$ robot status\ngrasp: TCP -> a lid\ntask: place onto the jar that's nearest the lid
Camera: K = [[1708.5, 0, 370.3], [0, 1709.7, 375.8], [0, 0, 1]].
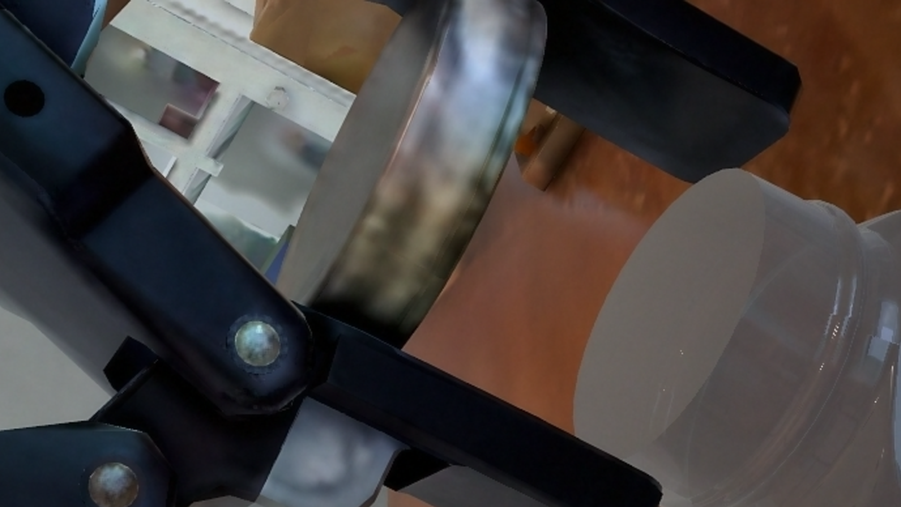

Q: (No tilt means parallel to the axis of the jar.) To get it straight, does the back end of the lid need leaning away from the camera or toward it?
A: Toward the camera

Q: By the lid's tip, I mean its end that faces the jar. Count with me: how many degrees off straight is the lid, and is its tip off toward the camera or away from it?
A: 3 degrees, toward the camera.

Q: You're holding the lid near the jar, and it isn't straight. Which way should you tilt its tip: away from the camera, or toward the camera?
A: away
